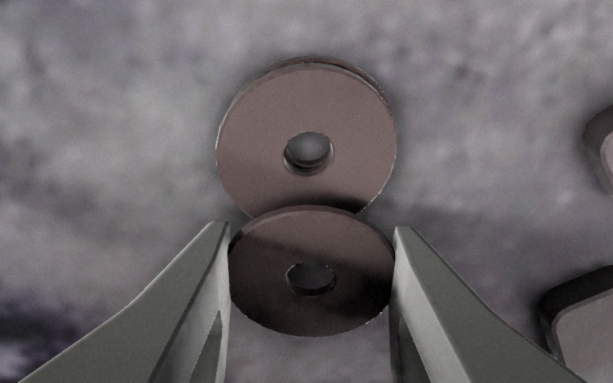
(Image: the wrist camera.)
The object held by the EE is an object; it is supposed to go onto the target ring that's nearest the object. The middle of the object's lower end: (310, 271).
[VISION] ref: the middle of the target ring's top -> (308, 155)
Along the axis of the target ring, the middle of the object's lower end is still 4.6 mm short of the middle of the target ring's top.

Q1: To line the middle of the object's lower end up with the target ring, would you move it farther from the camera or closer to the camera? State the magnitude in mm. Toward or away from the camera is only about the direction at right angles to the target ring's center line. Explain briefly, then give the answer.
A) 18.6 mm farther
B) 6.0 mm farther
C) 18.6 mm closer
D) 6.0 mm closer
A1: Leading end at (310, 271), target ring at (308, 155)
Gap along the axis ≈ 4.6 mm
Pushed straight on, it lands at (306, 255)
Its miss has a component of 95.1 px farther from the camera
Scale that way ≈ 5.1 px/mm
Offset = 95.1 / 5.1 = 18.6 mm
Answer: C
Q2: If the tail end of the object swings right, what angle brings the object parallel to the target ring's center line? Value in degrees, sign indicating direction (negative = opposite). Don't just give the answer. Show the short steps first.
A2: Leading end at (310, 271)
10 mm back along its center line: (309, 316)
If it were straight, that would be at (320, 308)
The difference has a component of 12.8 px left
At about 6.42 px/mm, that's 12.8 / 6.42 = 2.0 mm
Its tail end leans asin(2.0 / 10) = 12° that way, so its leading end points right
Answer: 12
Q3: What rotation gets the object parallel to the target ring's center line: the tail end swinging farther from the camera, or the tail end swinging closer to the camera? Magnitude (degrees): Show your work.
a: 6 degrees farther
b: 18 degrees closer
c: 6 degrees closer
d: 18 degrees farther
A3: Leading end at (310, 271)
10 mm back along its center line: (309, 316)
If it were straight, that would be at (320, 308)
The difference has a component of 5.3 px farther from the camera
At about 4.97 px/mm, that's 5.3 / 4.97 = 1.1 mm
Its tail end leans asin(1.1 / 10) = 6° that way, so its leading end points closer to the camera
Answer: c
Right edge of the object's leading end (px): (397, 257)
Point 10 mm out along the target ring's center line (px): (318, 185)
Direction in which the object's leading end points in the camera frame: [0.02, -0.62, 0.79]
